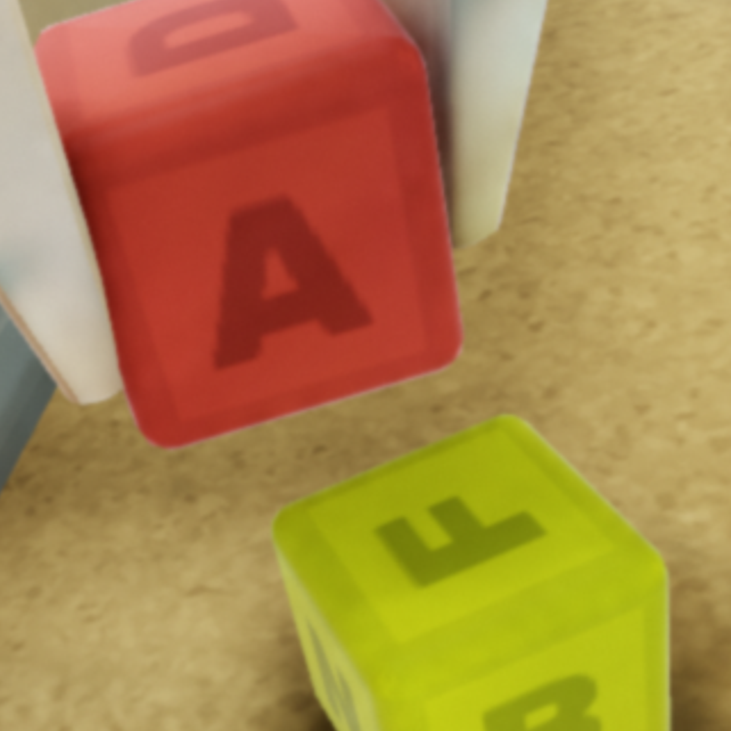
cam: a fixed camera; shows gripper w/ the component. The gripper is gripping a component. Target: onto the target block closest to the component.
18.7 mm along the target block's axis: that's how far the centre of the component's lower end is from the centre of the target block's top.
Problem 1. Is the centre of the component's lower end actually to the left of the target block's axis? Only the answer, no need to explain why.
Yes

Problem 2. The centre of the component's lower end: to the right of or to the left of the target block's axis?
Left

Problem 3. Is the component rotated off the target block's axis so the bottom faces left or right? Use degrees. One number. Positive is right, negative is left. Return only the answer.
0

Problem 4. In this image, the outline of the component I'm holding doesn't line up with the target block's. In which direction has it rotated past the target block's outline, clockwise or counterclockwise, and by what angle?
Clockwise, 11°.

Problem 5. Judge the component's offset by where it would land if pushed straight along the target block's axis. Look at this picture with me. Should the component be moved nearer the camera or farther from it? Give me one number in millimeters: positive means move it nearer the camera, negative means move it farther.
+16 mm

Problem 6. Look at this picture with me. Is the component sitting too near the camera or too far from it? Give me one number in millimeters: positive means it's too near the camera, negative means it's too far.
-16 mm

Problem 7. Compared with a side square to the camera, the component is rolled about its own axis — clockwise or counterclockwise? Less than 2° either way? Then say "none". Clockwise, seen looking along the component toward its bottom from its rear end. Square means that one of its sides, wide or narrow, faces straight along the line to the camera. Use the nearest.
Counterclockwise

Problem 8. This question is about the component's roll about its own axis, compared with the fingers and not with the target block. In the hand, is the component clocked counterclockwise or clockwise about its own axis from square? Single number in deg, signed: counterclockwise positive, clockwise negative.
-11
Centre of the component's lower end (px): (281, 337)
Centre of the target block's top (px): (452, 527)
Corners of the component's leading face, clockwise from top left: (124, 307), (388, 228), (468, 373), (155, 465)
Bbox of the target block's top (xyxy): [267, 402, 665, 679]
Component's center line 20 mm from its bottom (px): (239, 171)
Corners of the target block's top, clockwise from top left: (267, 505), (511, 402), (665, 554), (381, 679)
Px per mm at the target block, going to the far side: 6.0
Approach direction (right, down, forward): [0.22, 0.72, 0.66]
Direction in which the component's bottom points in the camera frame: [0.23, 0.72, 0.66]
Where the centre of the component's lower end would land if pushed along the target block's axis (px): (312, 468)
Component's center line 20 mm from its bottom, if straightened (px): (240, 170)
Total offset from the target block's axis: 21 mm
